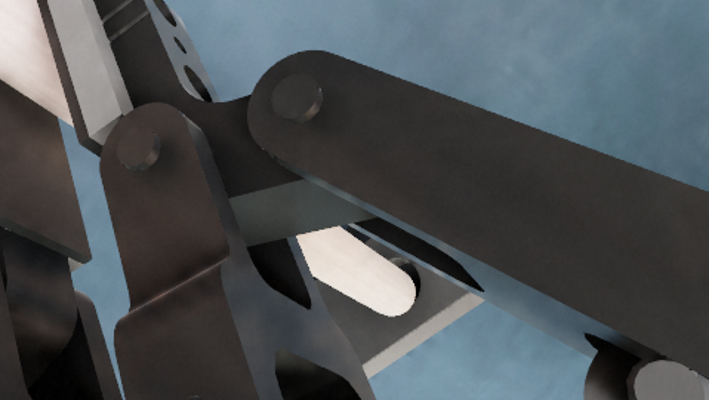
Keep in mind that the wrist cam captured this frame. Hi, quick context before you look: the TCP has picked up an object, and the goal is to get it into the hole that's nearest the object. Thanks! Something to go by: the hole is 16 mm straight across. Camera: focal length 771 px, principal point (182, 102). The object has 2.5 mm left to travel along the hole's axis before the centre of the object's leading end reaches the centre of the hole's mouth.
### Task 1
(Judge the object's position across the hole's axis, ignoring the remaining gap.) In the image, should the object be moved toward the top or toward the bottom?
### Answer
Top
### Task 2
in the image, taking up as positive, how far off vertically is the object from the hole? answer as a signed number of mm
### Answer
-3.2 mm
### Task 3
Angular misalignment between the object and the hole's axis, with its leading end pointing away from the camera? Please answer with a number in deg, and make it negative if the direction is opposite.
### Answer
5
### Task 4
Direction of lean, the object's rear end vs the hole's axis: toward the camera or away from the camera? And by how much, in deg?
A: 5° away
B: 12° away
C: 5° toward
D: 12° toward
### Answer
C
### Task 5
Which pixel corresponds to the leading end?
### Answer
(394, 294)
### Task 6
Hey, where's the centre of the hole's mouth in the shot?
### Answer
(396, 283)
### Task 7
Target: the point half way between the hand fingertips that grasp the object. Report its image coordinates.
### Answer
(45, 56)
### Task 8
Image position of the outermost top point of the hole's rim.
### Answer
(400, 258)
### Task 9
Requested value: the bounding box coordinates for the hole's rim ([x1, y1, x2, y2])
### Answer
[373, 258, 420, 309]
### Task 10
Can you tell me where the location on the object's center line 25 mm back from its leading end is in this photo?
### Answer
(365, 273)
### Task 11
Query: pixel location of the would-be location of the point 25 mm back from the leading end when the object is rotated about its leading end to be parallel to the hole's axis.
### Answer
(355, 286)
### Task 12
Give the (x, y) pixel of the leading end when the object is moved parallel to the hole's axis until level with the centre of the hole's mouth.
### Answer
(398, 294)
